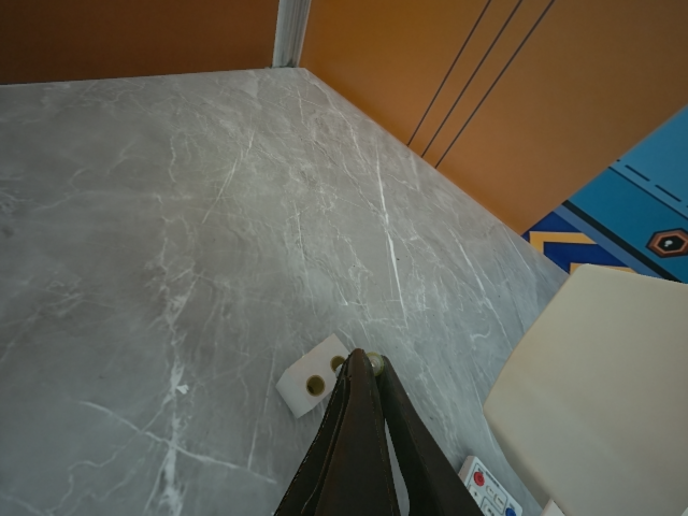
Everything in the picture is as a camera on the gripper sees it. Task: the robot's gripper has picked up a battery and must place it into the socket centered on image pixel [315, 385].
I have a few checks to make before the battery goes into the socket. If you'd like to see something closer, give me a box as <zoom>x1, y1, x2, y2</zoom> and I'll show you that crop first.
<zoom>290, 320, 400, 430</zoom>
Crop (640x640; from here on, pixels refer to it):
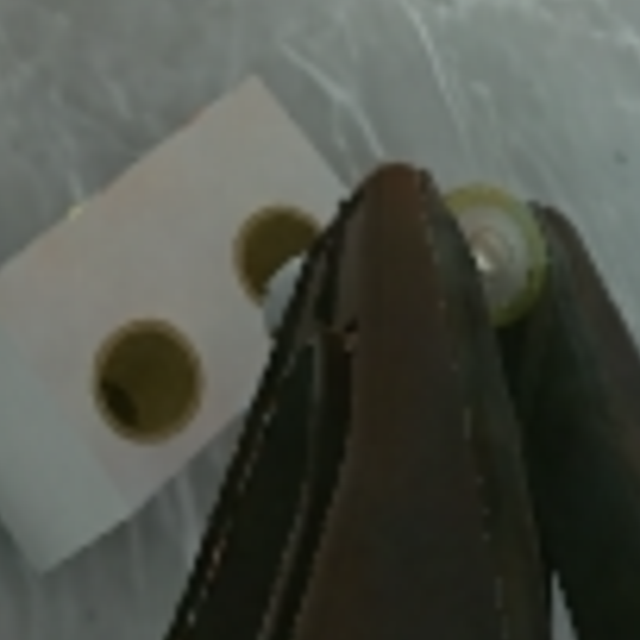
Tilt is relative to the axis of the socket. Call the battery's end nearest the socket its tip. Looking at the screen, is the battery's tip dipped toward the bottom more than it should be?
No
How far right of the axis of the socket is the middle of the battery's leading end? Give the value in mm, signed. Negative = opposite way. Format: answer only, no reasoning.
+8.1
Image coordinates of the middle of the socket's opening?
(148, 380)
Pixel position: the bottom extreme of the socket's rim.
(145, 433)
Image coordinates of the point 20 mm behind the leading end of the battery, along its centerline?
(381, 289)
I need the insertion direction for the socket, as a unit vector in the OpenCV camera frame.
[-0.32, 0.57, 0.75]
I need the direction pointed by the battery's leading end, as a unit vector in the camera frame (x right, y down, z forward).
[-0.31, 0.46, 0.83]
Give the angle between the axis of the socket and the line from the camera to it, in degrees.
18°
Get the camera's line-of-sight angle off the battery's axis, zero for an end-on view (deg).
19°
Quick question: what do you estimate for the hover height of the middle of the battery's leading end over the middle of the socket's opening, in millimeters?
33.1 mm
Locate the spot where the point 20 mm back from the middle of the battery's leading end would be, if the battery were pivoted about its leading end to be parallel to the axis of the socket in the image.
(384, 255)
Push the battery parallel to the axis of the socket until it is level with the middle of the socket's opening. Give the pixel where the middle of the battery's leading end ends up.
(217, 387)
